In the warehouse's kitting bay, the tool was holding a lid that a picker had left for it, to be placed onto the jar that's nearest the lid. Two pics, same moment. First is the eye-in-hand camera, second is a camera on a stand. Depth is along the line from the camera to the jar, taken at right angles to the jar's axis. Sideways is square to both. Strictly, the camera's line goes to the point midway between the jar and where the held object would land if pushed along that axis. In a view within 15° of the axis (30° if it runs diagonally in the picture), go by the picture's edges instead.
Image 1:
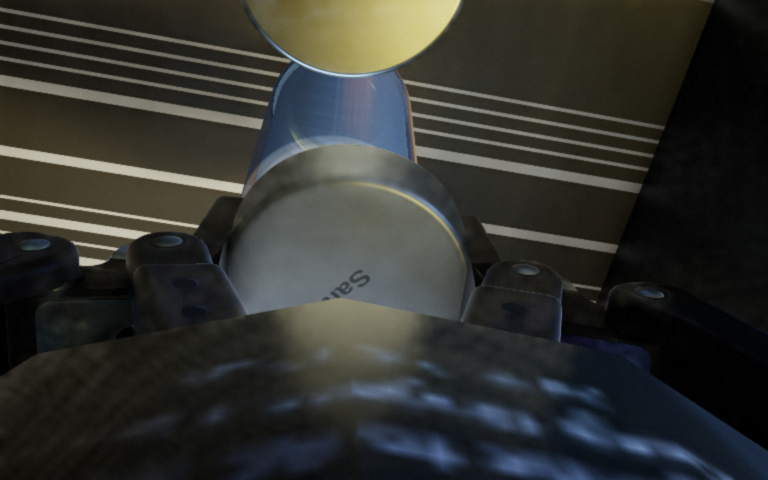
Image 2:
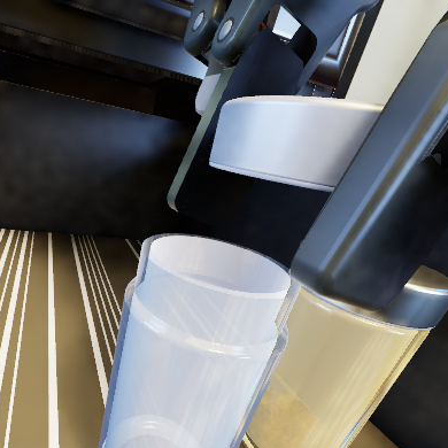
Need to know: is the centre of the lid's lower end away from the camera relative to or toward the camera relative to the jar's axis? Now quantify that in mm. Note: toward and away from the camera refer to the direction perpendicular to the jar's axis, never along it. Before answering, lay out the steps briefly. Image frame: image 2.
Image 2: leading end at (304, 181), jar at (206, 298)
Image 1: leading end at (349, 248), jar at (330, 225)
Let g be the gap along the axis, d the offset away from image 2's camera, and s the offset to the right in image 2
s ≈ 12.7 mm
In image 2 it looks 32.2 mm out along the axis: 0.9 g + 0.43 d - 0.04 s = 32.2
In image 1 it looks 4.1 mm out along the axis: 0.5 g - 0.61 d - 0.62 s = 4.1
Solving: g = 32.9 mm, d = 7.3 mm
So: Away, 7.3 mm
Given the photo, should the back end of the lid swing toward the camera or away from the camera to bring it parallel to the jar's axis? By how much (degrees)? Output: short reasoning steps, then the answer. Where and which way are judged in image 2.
Leading end at (304, 181)
10 mm back along its center line: (322, 133)
If it were straight, that would be at (323, 133)
The difference has a component of 0.1 px toward the camera
At about 0.75 px/mm, that's 0.1 / 0.75 = 0.1 mm
Its back end leans asin(0.1 / 10) = 1° that way, so its leading end points away from the camera
So: Away, 1 deg
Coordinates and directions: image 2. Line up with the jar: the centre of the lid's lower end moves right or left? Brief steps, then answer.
Leading end at (304, 181), jar at (206, 298)
Gap along the axis ≈ 32.8 mm
Pushed straight on, it lands at (256, 303)
Its miss has a component of 49.3 px right
Scale that way ≈ 3.87 px/mm
Offset = 49.3 / 3.87 = 12.7 mm
So: Left
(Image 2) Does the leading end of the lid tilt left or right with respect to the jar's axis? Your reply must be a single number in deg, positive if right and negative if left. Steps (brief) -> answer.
Leading end at (304, 181)
10 mm back along its center line: (322, 133)
If it were straight, that would be at (323, 133)
The difference has a component of 1.1 px left
At about 5.1 px/mm, that's 1.1 / 5.1 = 0.2 mm
Its back end leans asin(0.2 / 10) = 1° that way, so its leading end points right
So: +1
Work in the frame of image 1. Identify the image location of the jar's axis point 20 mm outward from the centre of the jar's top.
(326, 272)
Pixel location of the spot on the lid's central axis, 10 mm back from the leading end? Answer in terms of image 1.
(347, 278)
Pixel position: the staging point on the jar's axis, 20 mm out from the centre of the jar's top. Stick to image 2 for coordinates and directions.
(228, 226)
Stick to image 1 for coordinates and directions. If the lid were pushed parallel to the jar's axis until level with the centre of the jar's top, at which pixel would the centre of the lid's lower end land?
(352, 172)
